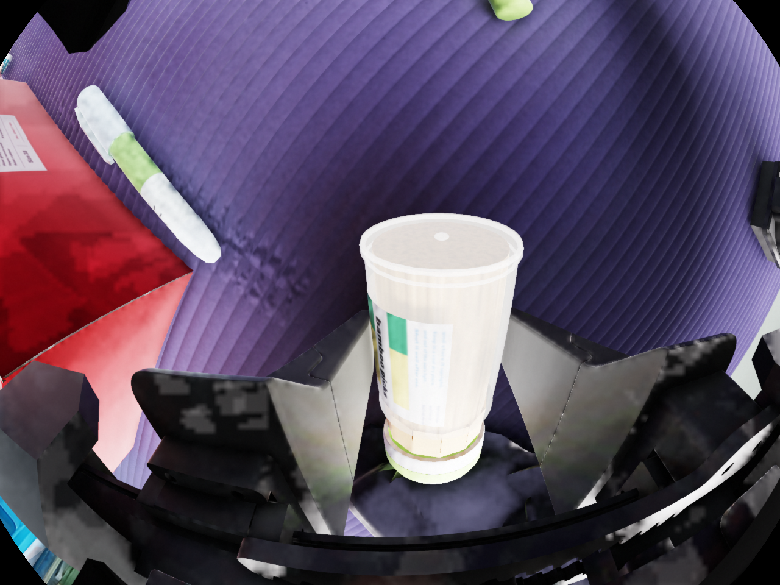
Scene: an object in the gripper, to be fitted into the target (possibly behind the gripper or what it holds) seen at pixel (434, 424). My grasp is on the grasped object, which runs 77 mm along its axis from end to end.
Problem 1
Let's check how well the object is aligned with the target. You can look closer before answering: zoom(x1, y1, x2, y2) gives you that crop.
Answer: zoom(200, 145, 640, 585)
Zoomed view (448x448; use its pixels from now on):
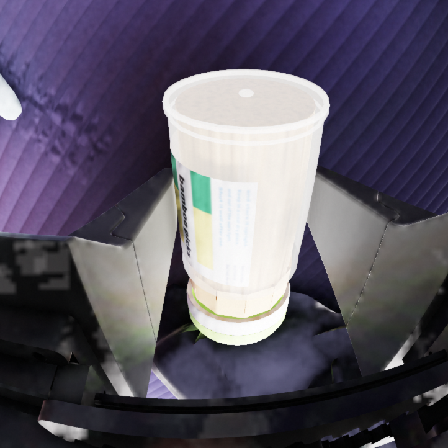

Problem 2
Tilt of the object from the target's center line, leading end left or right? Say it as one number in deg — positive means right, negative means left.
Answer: -1.5

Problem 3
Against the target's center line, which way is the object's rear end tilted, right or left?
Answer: Right

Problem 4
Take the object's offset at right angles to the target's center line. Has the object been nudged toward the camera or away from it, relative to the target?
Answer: Toward it

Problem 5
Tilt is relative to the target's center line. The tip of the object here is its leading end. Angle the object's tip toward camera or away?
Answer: toward

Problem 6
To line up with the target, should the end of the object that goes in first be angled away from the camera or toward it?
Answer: toward
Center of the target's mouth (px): (238, 284)
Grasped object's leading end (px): (238, 276)
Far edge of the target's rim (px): (239, 256)
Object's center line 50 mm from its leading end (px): (244, 175)
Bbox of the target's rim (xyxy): [192, 257, 284, 318]
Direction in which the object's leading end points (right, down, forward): [0.06, 0.87, 0.50]
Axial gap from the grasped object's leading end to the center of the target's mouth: 9.4 mm
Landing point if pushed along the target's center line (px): (238, 293)
